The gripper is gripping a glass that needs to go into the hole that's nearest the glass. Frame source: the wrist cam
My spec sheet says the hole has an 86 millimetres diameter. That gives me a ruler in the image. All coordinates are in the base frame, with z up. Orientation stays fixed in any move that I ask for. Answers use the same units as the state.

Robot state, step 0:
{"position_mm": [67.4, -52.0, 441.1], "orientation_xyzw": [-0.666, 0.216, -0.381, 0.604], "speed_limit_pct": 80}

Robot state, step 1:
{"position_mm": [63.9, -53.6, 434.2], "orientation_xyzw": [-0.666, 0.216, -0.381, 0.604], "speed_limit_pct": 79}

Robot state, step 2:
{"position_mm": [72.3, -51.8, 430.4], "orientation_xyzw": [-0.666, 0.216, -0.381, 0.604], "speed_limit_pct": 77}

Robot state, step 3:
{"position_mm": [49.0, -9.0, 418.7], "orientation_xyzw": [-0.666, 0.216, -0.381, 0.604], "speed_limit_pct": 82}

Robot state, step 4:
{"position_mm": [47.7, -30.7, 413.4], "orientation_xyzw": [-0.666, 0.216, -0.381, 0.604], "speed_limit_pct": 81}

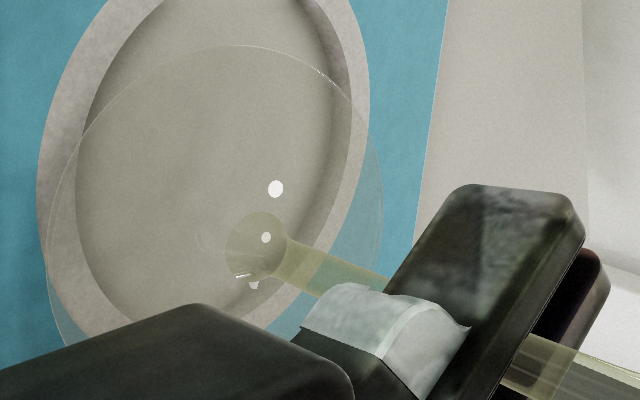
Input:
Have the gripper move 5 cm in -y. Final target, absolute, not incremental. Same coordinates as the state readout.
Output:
[47.7, -80.7, 413.4]
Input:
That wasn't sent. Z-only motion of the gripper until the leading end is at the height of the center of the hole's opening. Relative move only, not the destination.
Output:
[0.0, 0.0, -11.9]
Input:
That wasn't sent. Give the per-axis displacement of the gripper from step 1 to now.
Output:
[-16.2, 22.9, -20.8]
